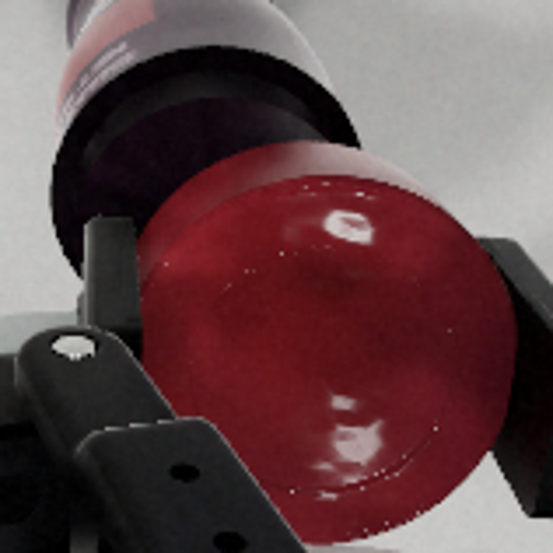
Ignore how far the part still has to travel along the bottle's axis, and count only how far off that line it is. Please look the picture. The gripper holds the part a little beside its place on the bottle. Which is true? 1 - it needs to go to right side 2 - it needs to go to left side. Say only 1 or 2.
2

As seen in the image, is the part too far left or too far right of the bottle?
Too far right

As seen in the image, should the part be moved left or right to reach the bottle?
Left

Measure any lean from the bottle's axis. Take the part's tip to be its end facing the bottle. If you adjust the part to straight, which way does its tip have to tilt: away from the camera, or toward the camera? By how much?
Toward the camera, 11 degrees

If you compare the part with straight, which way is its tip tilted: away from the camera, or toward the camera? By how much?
Away from the camera, 11 degrees

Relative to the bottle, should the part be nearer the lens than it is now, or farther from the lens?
Nearer
